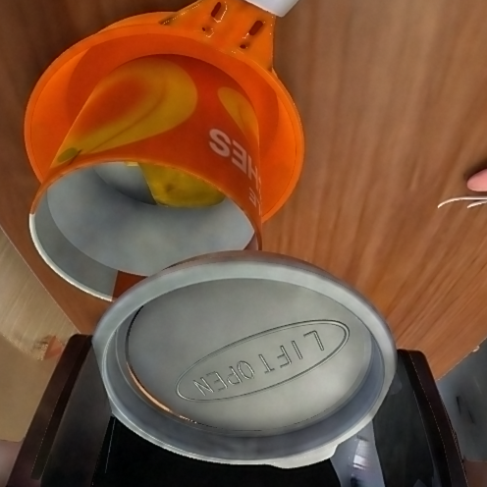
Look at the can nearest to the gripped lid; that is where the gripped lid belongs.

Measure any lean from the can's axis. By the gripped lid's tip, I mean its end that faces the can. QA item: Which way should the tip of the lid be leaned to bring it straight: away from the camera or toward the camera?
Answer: The tip should be leaned 20° toward the camera.
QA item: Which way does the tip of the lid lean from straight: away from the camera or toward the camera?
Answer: The tip leans 20° away from the camera.
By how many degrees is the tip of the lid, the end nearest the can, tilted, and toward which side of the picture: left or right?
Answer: 4° to the right
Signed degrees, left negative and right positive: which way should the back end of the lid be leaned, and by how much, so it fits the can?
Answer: +4°
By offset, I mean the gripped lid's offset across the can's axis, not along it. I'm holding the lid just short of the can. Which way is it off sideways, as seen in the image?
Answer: Right.
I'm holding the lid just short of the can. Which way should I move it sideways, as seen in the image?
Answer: Left.
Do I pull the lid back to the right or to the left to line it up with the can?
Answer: left
